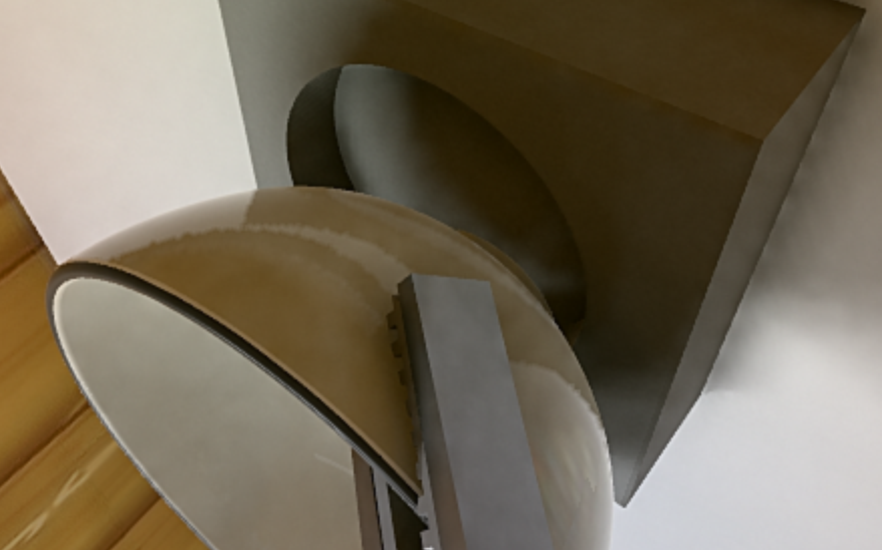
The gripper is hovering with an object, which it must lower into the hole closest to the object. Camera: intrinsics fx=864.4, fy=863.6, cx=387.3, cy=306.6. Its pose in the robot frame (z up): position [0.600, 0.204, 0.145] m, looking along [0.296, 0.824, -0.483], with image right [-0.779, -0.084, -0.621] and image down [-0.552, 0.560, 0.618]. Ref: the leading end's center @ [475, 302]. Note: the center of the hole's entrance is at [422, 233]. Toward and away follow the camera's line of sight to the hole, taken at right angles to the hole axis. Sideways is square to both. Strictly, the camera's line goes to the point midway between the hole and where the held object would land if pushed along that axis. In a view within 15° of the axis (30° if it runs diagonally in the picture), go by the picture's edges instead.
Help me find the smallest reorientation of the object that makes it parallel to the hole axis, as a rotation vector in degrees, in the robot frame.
[0, 0, 0]

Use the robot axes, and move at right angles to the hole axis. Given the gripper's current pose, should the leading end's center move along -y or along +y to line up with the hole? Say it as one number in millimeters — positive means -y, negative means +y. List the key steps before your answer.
Move right ≈ -18.4 mm, along [-0.95, 0.32, 0.00]
Move to the far side ≈ -0.9 mm, along [0.32, 0.95, 0.00]
y: -18.4 × 0.32 + -0.9 × 0.95 = -6.7 mm
Final answer: 6.7

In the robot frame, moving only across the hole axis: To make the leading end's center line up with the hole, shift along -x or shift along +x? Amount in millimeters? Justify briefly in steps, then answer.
Move right ≈ -18.4 mm, along [-0.95, 0.32, 0.00]
Move to the far side ≈ -0.9 mm, along [0.32, 0.95, 0.00]
x: -18.4 × -0.95 + -0.9 × 0.32 = 17.2 mm
Final answer: 17.2 mm +x

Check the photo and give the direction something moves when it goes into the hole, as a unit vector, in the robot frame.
[0.00, 0.00, -1.00]
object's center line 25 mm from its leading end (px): [404, 379]
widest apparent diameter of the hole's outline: 373 px
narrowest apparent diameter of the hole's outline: 213 px
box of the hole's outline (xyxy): [286, 65, 585, 372]
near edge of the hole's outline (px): [504, 136]
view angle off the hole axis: 56°
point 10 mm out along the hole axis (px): [394, 261]
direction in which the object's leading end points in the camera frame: [0.62, -0.62, 0.49]
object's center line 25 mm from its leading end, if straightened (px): [403, 379]
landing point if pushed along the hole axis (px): [482, 295]
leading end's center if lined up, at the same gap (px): [415, 240]
